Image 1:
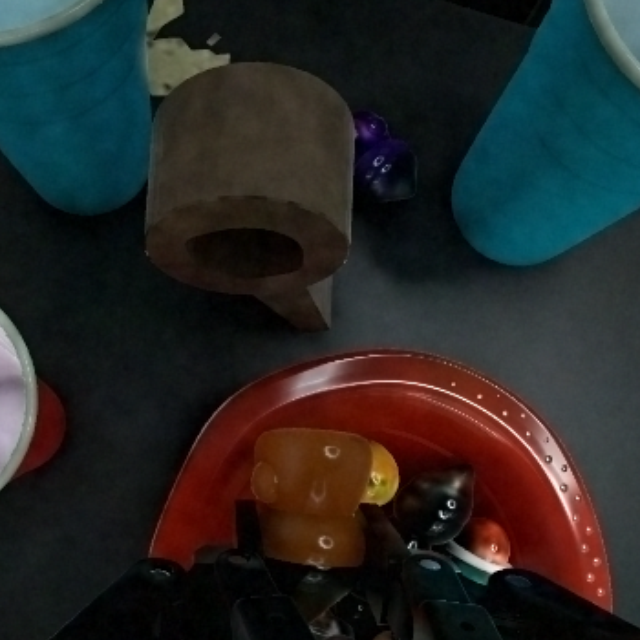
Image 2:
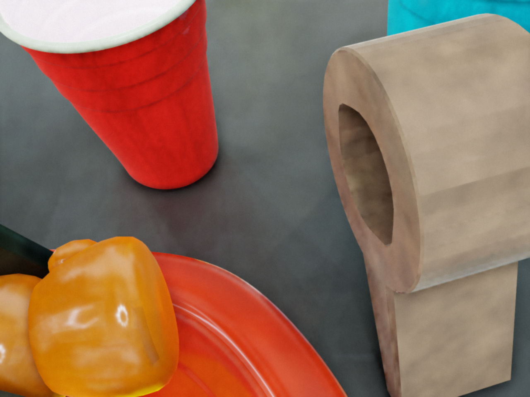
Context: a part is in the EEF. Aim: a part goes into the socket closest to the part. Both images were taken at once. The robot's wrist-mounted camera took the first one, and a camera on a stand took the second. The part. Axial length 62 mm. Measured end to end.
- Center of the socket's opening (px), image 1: x=245, y=255
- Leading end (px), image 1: x=312, y=430
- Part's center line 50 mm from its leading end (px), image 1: x=303, y=588
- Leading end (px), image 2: x=165, y=302
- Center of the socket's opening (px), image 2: x=363, y=173
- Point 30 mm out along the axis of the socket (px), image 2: x=257, y=201
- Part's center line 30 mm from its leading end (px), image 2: x=35, y=341
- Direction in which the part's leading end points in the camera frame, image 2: [0.96, -0.28, 0.07]
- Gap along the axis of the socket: 58.0 mm
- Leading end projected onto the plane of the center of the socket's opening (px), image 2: x=402, y=235
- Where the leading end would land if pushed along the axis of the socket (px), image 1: x=320, y=254

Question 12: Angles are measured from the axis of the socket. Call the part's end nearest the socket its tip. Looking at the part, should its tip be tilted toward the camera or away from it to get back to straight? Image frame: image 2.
away

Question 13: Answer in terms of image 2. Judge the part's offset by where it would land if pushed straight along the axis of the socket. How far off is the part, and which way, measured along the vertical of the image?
17.9 mm toward the bottom

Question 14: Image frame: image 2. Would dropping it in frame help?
No

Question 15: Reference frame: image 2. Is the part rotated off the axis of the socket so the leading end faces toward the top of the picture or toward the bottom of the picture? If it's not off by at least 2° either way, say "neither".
neither

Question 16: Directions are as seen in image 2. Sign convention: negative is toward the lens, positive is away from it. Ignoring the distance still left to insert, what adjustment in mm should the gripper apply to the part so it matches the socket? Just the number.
16.8

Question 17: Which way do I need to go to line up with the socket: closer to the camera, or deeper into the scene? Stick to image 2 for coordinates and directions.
Deeper into the scene.

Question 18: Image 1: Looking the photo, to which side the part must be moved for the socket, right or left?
Left

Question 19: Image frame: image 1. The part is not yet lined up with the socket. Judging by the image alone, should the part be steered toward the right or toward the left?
Toward the left
